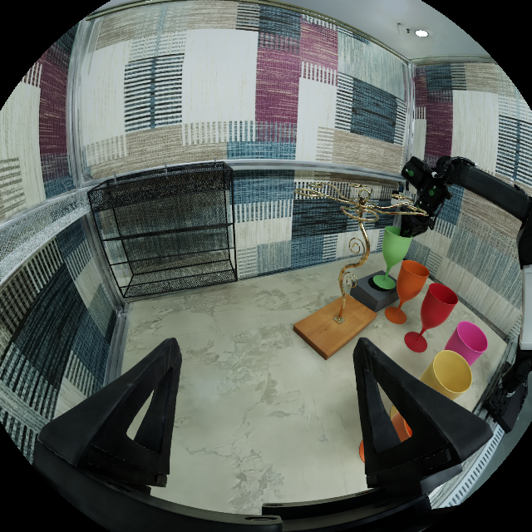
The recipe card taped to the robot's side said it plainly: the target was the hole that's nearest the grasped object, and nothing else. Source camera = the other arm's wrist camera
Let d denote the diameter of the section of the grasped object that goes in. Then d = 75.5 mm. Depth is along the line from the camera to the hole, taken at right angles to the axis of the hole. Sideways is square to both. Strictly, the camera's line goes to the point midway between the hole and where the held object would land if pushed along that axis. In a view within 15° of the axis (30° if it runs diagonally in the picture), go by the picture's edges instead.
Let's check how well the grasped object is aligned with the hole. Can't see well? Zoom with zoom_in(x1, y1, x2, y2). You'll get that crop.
zoom_in(330, 210, 440, 320)
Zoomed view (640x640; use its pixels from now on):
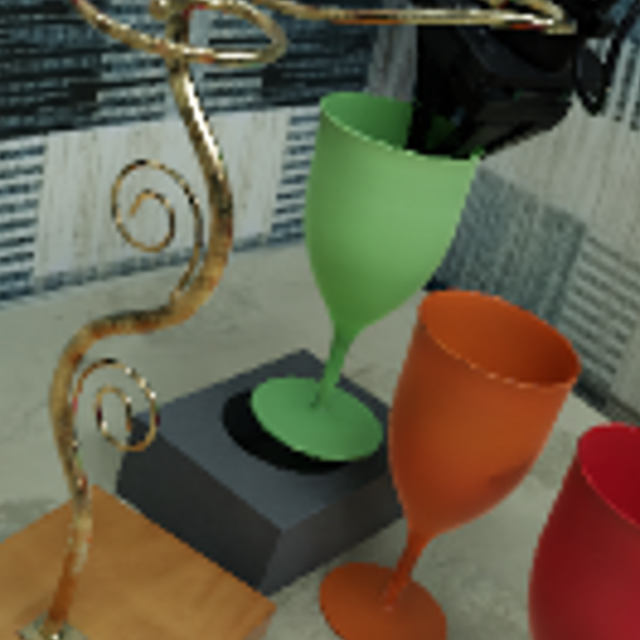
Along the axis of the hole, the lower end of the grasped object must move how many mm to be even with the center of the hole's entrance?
Hard to tell from this far: about 0 to 34 mm. A closer look would help.
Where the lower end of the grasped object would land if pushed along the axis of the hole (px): (309, 438)
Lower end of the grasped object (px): (316, 419)
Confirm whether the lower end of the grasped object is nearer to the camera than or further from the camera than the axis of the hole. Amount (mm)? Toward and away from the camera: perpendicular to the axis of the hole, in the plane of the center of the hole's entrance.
Unclear from this view: probably between 13.0 mm nearer and 8.0 mm further. I'd look again from closer, or from another side.
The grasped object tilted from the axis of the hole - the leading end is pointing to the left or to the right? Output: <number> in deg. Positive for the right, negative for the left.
0
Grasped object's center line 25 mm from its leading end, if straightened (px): (329, 379)
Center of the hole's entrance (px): (288, 430)
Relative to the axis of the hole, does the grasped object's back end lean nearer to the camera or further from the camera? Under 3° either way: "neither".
neither
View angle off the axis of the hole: 59°
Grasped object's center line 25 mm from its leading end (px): (329, 379)
